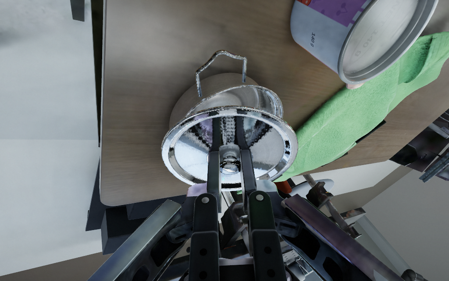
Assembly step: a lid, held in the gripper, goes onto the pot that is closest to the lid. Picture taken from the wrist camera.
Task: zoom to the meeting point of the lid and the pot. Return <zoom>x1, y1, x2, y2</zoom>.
<zoom>40, 0, 290, 250</zoom>
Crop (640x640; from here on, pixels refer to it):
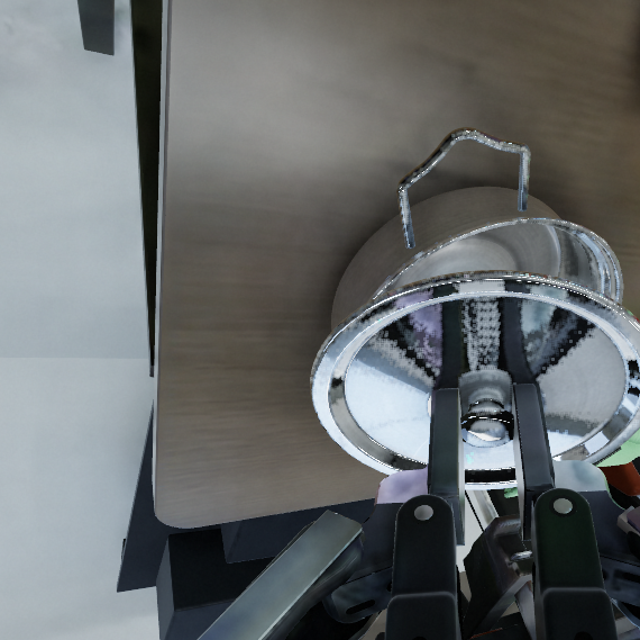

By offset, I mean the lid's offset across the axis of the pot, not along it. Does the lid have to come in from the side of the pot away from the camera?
No

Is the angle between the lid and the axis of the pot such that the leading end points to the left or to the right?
Right

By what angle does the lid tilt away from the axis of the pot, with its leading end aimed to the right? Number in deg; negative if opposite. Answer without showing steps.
20
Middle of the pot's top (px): [488, 353]
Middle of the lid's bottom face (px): [485, 397]
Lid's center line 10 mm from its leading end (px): [487, 425]
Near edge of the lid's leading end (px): [432, 295]
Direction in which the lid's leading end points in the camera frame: [-0.03, -0.75, 0.66]
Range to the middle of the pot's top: 18.6 cm
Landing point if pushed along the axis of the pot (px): [460, 351]
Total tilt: 22°
